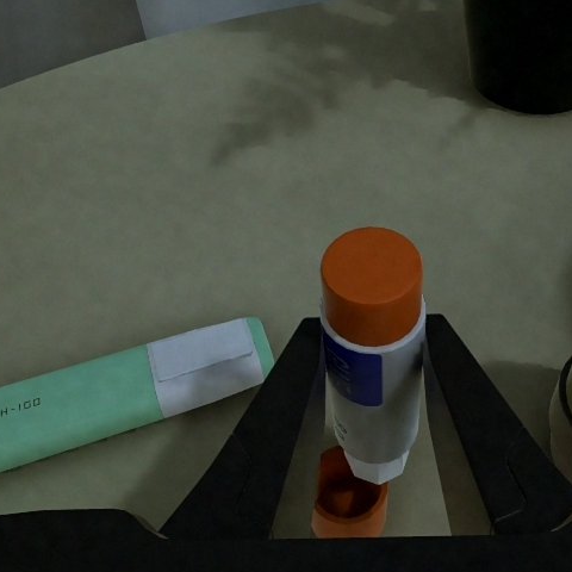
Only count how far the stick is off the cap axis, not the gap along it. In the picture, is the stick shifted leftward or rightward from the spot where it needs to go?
It's shifted rightward.
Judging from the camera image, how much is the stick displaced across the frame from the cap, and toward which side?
8 mm toward the right
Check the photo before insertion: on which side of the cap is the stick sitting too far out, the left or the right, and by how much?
The right, 8 mm
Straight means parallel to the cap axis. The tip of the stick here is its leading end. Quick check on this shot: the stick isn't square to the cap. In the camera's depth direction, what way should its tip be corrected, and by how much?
Toward the camera, 3°
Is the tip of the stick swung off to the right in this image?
Yes.
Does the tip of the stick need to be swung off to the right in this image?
No.
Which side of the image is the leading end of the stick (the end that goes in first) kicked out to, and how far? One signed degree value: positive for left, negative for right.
-2°
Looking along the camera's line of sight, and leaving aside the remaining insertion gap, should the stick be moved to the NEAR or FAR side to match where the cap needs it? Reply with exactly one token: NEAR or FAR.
NEAR
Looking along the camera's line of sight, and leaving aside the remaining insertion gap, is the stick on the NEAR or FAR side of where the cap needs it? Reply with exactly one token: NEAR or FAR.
FAR
